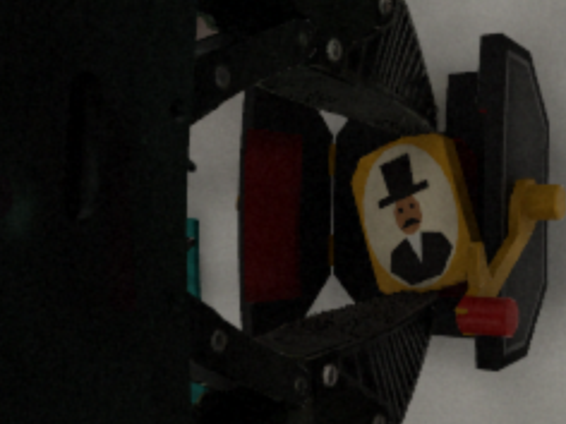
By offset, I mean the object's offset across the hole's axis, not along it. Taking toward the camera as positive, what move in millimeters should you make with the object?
-2.2 mm
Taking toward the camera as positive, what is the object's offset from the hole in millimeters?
2.2 mm
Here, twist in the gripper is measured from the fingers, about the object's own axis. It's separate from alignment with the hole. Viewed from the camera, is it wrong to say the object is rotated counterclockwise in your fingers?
No
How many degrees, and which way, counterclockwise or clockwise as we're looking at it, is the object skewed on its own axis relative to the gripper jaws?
20 degrees counterclockwise
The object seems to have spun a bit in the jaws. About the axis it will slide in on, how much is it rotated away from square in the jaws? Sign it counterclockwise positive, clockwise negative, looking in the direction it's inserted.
20°
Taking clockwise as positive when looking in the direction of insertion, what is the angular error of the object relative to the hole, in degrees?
-19°
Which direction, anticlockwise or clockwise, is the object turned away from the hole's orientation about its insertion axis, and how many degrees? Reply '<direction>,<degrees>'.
anticlockwise,19
